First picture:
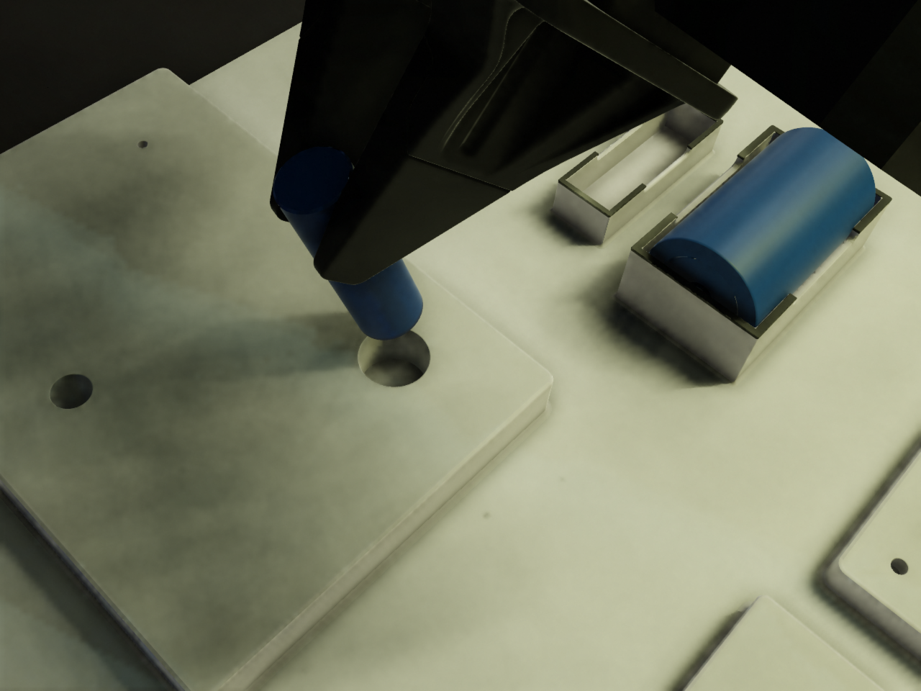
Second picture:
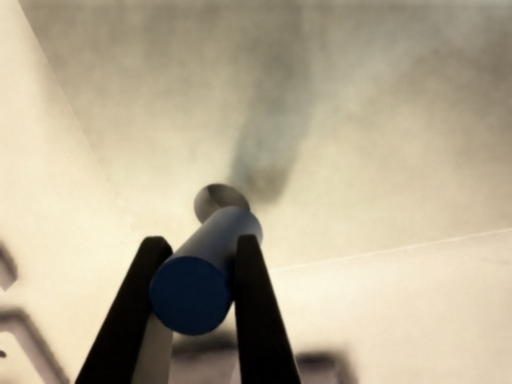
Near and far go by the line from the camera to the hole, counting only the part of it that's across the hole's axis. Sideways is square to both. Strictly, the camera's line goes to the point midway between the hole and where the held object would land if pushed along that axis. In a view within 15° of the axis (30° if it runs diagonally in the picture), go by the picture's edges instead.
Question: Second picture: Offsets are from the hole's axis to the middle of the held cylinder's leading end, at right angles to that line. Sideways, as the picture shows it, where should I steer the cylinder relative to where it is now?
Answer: Further left
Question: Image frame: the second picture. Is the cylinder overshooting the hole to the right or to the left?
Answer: right
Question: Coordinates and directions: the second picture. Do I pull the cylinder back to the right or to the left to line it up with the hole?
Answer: left
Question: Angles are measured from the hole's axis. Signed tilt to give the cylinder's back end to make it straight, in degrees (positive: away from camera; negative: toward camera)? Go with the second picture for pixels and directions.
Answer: +18°
